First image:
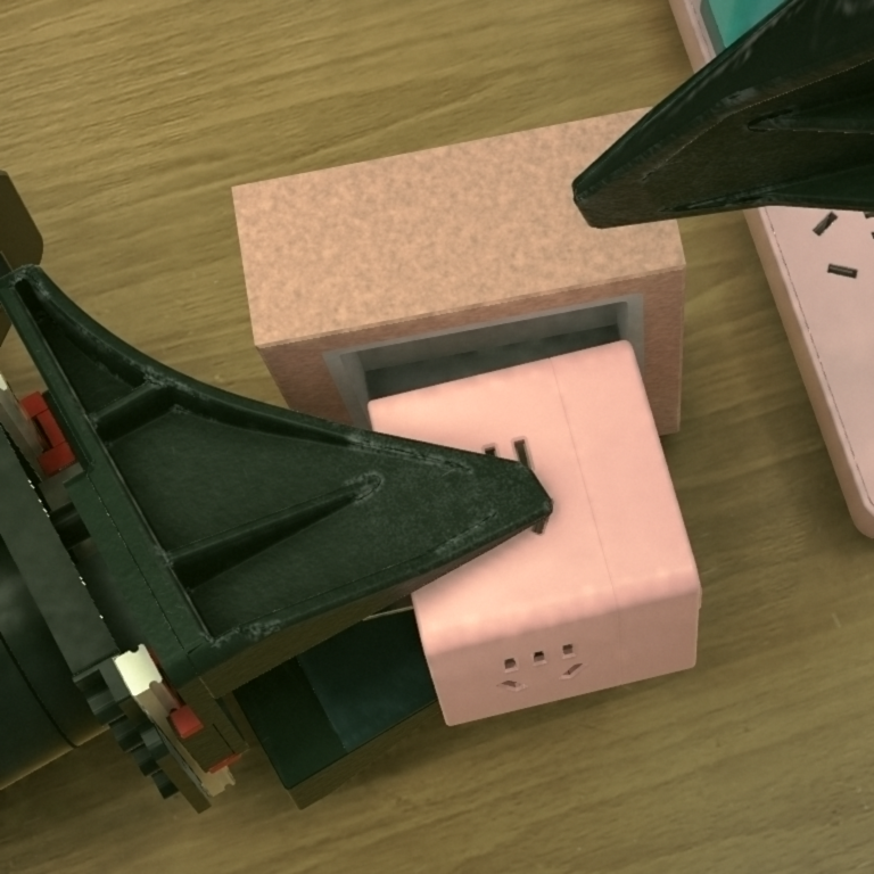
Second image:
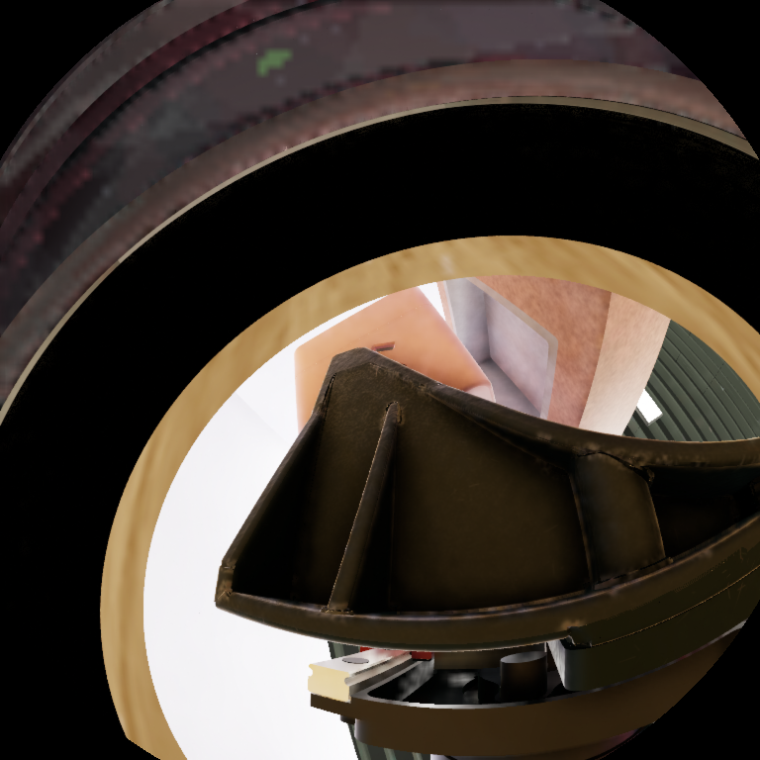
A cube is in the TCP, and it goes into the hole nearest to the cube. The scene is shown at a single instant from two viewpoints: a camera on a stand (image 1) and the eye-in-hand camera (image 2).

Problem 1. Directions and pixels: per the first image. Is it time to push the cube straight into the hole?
Not yet. Tilt the cube's back end 4 degrees left and 8 degrees farther from the camera, pivoting on its leading end. Then push it straight in.
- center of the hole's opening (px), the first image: x=493, y=373
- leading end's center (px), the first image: x=505, y=419
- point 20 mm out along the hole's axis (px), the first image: x=508, y=456
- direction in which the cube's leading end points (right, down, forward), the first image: [-0.22, -0.88, 0.42]
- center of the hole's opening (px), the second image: x=491, y=361
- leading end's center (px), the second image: x=466, y=372
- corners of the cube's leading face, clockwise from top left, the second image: x=416, y=282, x=491, y=379, x=508, y=461, x=453, y=369
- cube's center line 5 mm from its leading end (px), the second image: x=455, y=378
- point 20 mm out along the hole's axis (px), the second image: x=447, y=383
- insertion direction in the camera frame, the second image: [0.91, -0.42, 0.00]
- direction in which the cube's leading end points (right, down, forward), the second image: [0.87, -0.46, -0.14]
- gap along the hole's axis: 11.3 mm
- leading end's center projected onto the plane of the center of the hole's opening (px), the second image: x=490, y=360
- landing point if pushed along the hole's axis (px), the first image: x=496, y=372

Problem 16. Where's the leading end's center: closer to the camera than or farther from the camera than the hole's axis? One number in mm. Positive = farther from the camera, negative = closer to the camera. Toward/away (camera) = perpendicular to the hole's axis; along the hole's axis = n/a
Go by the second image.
0.6

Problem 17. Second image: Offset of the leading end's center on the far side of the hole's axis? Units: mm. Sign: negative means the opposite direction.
0.6

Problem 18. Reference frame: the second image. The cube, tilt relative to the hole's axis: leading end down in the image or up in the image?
up
